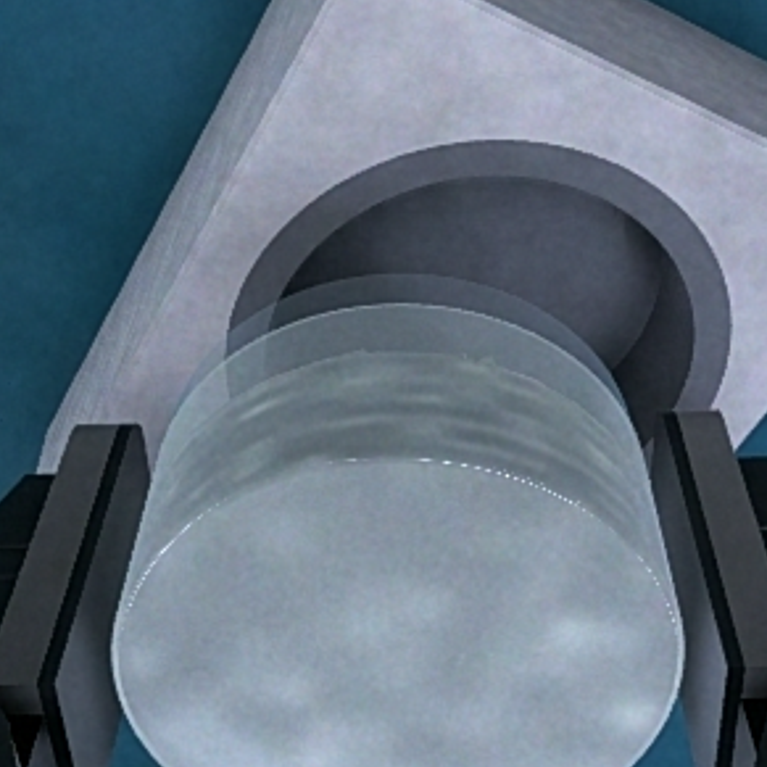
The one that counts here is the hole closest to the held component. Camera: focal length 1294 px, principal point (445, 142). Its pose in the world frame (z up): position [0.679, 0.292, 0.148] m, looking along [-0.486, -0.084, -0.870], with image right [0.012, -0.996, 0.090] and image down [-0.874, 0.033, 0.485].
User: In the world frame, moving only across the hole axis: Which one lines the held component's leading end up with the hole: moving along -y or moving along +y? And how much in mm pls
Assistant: -y, 11.8 mm
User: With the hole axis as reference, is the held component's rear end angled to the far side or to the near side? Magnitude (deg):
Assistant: near side, 2.2°
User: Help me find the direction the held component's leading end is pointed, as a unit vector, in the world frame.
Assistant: [-0.03, -0.07, -1.00]
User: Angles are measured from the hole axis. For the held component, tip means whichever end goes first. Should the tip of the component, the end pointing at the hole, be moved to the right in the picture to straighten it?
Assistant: No
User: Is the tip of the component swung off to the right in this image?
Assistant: Yes.
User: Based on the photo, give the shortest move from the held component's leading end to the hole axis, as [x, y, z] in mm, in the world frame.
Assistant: [0.5, -11.8, 0.0]
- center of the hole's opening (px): (482, 361)
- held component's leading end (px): (402, 468)
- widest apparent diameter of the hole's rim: 433 px
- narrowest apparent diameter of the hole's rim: 339 px
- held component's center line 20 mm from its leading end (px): (400, 596)
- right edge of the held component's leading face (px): (633, 446)
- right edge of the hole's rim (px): (694, 332)
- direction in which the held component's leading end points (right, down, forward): [-0.02, -0.46, 0.89]
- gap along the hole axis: 18.8 mm
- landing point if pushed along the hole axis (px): (393, 369)
